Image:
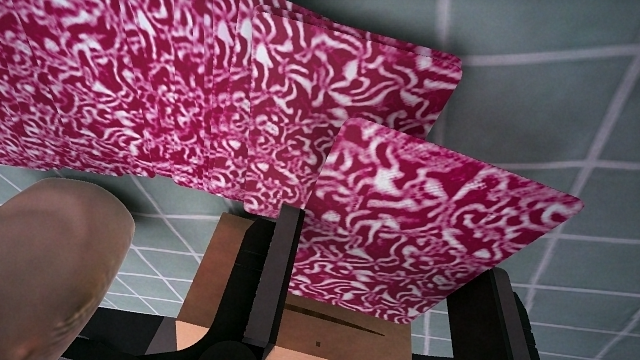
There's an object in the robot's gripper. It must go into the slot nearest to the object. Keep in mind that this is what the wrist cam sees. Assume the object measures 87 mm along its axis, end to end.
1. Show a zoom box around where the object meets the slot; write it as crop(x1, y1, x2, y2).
crop(90, 0, 450, 360)
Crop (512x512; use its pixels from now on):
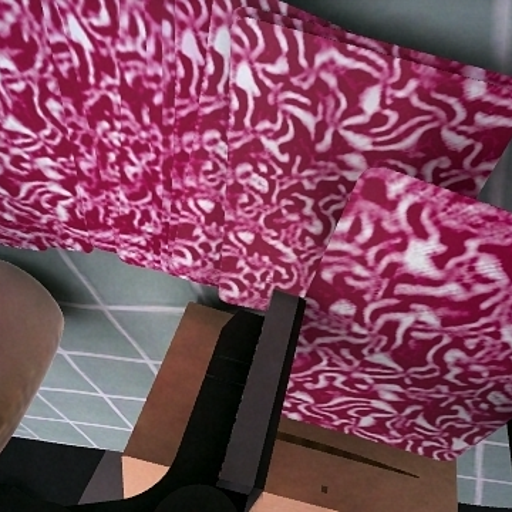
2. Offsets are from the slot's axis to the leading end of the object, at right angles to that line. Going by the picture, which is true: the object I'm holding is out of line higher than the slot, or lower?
lower
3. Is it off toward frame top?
No
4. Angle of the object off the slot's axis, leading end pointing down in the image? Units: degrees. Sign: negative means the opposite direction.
0
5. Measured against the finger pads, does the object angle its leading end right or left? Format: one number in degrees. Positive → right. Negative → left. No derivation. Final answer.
0
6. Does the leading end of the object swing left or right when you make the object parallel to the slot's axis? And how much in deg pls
0°
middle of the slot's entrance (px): (330, 449)
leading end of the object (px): (353, 435)
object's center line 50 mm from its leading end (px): (434, 347)
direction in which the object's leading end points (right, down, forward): [-0.29, 0.62, 0.73]
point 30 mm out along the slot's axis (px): (364, 411)
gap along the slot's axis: 17.1 mm
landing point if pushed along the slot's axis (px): (334, 455)
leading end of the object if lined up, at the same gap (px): (348, 429)
